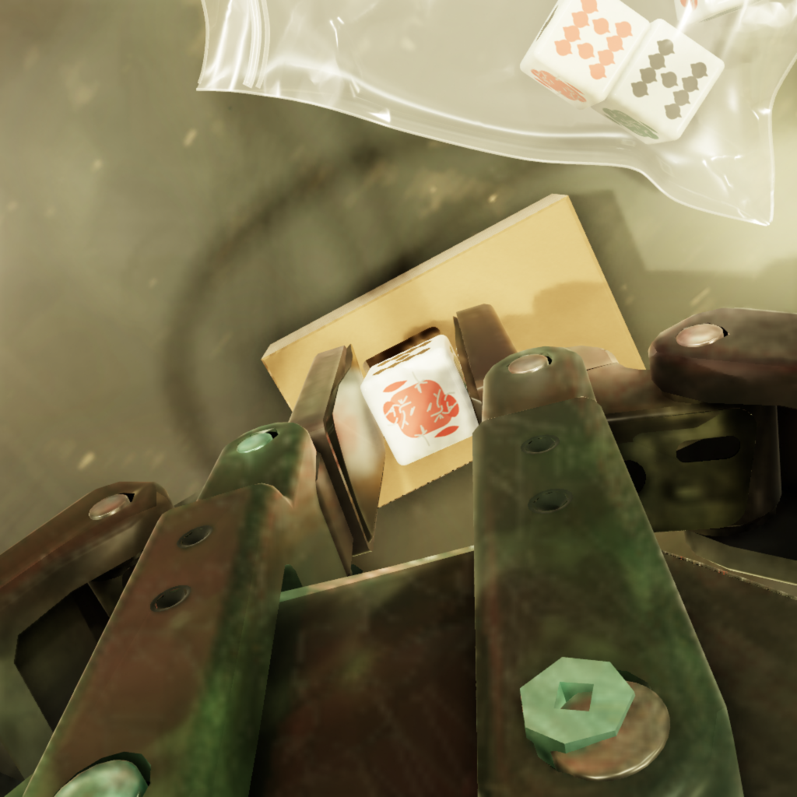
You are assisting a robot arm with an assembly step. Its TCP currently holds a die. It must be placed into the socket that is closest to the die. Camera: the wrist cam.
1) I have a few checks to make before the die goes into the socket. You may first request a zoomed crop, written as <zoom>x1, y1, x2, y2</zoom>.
<zoom>320, 250, 530, 460</zoom>
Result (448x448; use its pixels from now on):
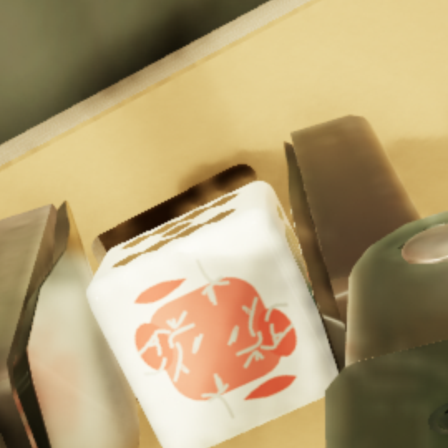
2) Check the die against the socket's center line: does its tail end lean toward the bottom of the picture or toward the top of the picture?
up
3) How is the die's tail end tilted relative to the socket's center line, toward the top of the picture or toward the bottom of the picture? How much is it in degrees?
3° up
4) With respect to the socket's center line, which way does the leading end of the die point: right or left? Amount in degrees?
5° right
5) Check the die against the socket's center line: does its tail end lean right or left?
left
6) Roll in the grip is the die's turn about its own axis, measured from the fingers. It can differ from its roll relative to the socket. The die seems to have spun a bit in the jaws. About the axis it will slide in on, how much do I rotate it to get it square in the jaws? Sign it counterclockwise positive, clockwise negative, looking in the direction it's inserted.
-10°
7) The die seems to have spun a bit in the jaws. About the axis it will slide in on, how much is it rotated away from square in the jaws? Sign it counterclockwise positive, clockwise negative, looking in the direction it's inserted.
10°
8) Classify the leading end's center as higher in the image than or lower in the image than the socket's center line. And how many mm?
2.5 mm higher
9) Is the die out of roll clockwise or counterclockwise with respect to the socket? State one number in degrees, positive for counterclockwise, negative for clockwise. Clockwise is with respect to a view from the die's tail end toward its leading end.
-1
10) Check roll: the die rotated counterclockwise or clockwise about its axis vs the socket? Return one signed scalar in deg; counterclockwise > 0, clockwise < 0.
-1
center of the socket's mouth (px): [208, 277]
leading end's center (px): [223, 294]
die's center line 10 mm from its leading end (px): [220, 321]
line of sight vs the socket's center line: 15°
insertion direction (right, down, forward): [-0.03, -0.28, 0.96]
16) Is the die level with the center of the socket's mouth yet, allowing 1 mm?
no
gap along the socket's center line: 15.0 mm
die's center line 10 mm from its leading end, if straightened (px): [231, 327]
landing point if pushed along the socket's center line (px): [214, 252]
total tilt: 6°
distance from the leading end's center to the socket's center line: 2.6 mm
